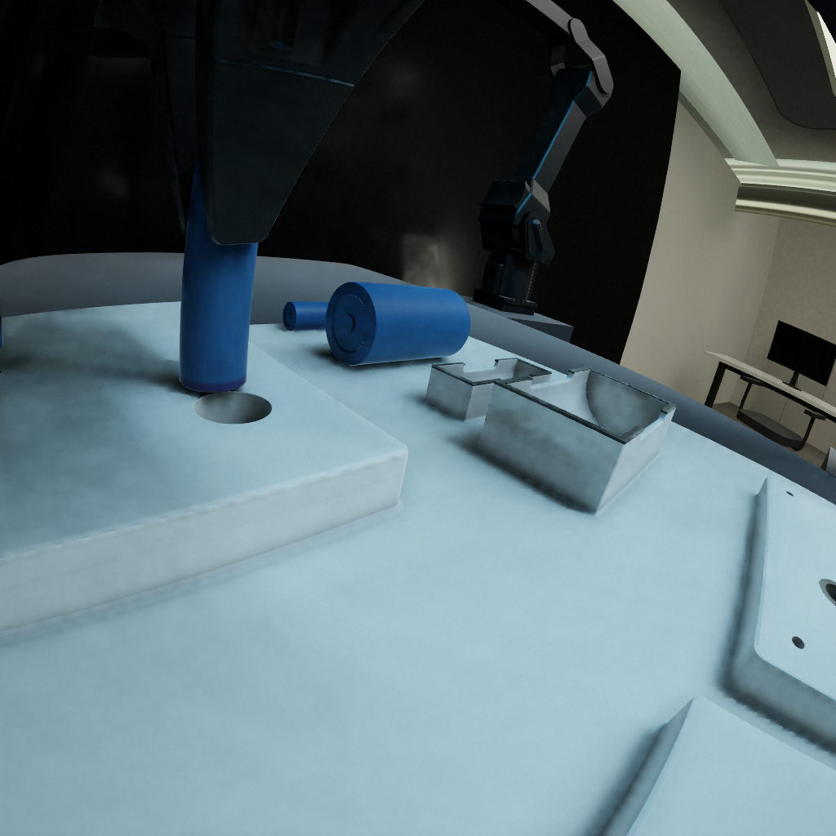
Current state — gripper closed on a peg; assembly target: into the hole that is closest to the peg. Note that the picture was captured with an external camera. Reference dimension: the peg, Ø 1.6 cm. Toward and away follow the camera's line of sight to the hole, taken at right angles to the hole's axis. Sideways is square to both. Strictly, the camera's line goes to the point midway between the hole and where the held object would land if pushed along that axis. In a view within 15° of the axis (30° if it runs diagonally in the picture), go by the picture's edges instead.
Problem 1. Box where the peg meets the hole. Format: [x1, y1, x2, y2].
[60, 140, 350, 430]
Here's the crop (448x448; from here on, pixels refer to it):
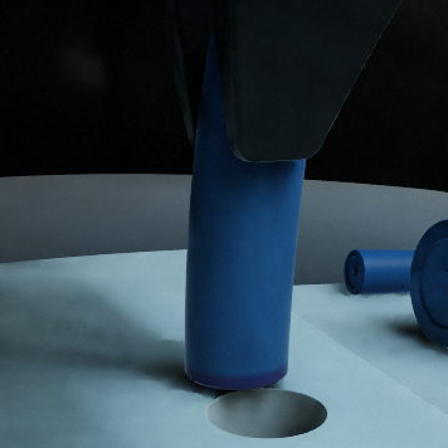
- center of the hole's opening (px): (266, 410)
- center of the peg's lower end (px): (236, 372)
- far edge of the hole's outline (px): (265, 387)
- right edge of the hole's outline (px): (326, 410)
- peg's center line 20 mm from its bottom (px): (242, 239)
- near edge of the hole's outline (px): (268, 437)
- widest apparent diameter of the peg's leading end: 103 px
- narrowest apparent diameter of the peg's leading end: 36 px
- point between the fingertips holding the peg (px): (259, 157)
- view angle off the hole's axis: 66 degrees
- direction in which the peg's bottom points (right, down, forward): [-0.18, 0.91, 0.37]
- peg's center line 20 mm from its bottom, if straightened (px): (242, 240)
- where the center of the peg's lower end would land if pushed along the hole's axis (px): (236, 379)
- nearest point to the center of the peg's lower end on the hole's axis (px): (267, 402)
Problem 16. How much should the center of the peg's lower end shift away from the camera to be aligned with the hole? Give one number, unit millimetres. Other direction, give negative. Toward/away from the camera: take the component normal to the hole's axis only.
-11.7
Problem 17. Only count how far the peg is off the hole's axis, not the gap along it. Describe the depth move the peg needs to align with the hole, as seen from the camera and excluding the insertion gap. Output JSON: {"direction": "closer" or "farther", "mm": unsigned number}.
{"direction": "closer", "mm": 11.7}
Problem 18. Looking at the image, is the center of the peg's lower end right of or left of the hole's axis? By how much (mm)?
4.6 mm left
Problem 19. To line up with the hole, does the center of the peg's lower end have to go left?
no
